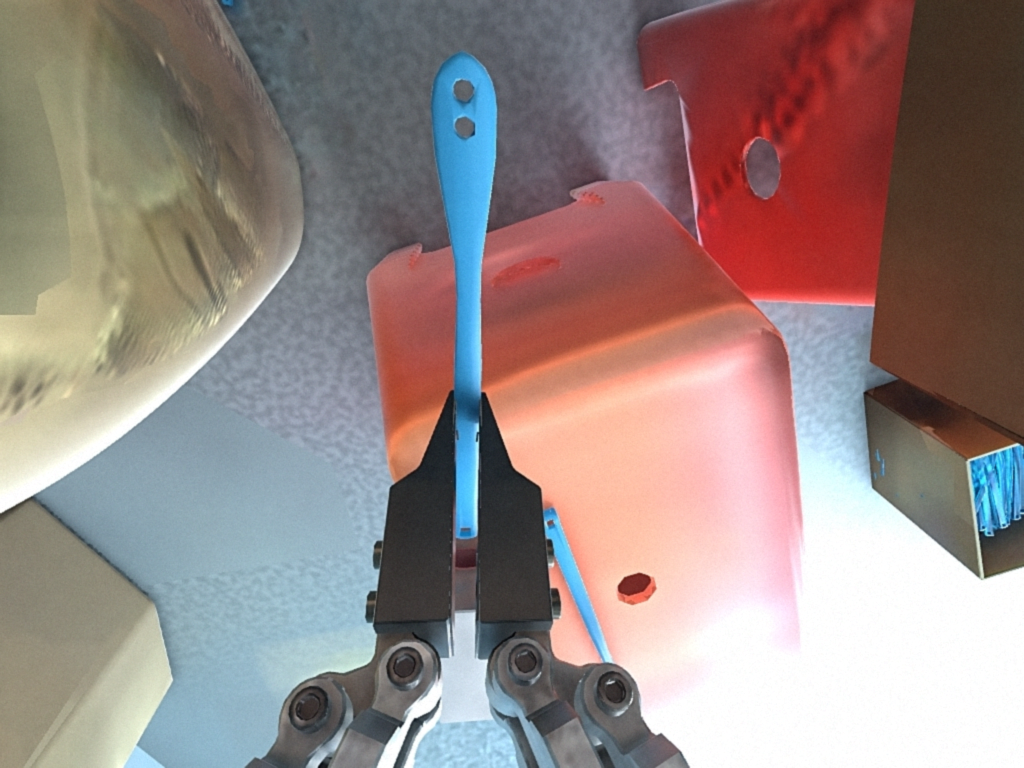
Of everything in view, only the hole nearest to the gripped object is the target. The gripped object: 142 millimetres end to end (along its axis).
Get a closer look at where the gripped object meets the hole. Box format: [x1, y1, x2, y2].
[380, 410, 570, 600]
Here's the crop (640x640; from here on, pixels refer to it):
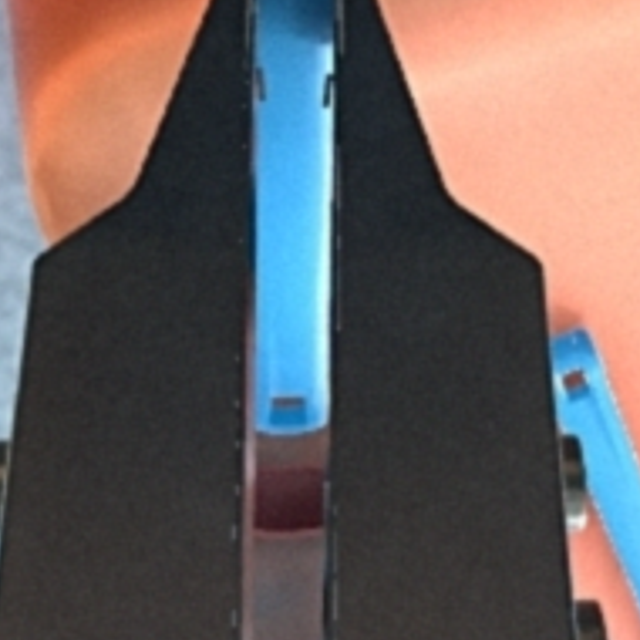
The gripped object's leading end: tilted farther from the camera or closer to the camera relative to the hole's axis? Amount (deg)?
20 degrees farther
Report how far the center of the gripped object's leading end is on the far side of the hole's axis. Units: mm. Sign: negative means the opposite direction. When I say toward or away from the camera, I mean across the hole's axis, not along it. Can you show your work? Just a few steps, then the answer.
Leading end at [287, 412], hole at [287, 500]
Gap along the axis ≈ 9.8 mm
Pushed straight in, it lands at [287, 487]
Its miss has a component of 12.5 px farther from the camera
Scale that way ≈ 6.68 px/mm
Offset = 12.5 / 6.68 = 1.9 mm
Answer: 1.9
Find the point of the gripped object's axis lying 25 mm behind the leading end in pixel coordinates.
[288, 267]
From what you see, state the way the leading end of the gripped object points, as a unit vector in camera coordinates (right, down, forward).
[-0.07, 0.74, 0.67]
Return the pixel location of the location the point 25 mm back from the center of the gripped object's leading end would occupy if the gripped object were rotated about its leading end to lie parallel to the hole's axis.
[288, 206]
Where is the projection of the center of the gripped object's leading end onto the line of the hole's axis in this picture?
[288, 424]
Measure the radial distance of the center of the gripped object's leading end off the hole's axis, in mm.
1.9
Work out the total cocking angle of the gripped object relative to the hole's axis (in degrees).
20
